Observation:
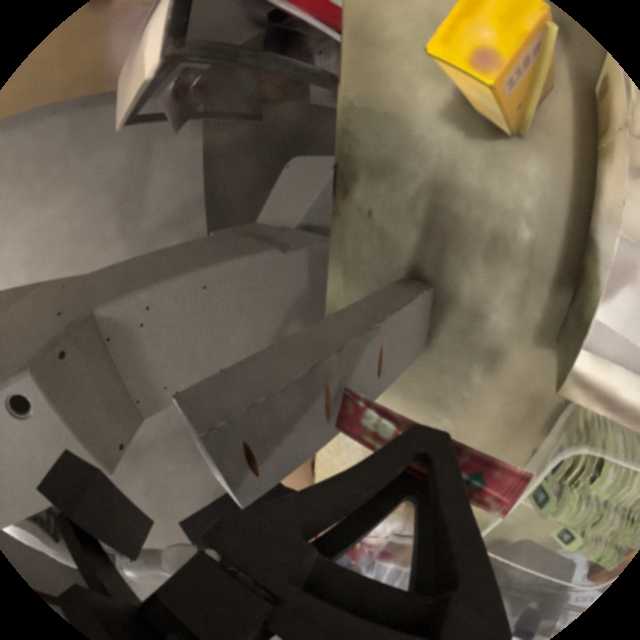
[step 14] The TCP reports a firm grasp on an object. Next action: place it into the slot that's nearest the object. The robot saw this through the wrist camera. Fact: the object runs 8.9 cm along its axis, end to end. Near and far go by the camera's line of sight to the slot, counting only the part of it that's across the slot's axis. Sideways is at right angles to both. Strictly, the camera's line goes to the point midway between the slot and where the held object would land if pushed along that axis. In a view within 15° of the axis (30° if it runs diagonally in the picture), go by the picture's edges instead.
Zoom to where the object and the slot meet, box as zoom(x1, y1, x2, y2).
zoom(270, 320, 490, 540)
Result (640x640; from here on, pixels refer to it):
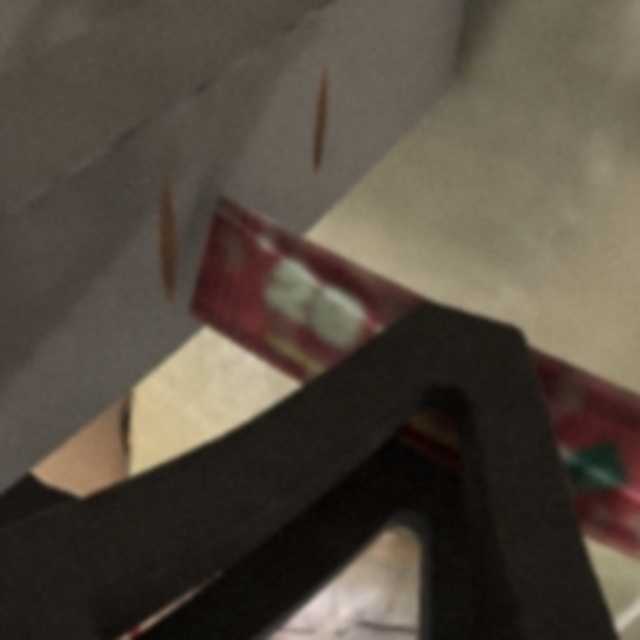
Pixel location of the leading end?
[200, 256]
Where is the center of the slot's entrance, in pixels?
[168, 247]
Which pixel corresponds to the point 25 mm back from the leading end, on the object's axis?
[335, 332]
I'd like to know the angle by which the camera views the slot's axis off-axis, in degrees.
60°
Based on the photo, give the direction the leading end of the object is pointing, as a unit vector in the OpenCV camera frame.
[-0.74, -0.29, 0.61]
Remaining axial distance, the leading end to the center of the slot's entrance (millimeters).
5.9 mm
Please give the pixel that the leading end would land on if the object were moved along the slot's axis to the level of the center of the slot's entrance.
[172, 239]
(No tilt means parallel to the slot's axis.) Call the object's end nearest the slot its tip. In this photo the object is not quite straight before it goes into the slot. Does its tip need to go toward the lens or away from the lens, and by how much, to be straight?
Away from the lens, 2°
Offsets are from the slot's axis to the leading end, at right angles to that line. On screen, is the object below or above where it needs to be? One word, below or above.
above
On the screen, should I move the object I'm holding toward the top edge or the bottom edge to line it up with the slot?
bottom
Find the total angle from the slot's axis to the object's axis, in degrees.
2°
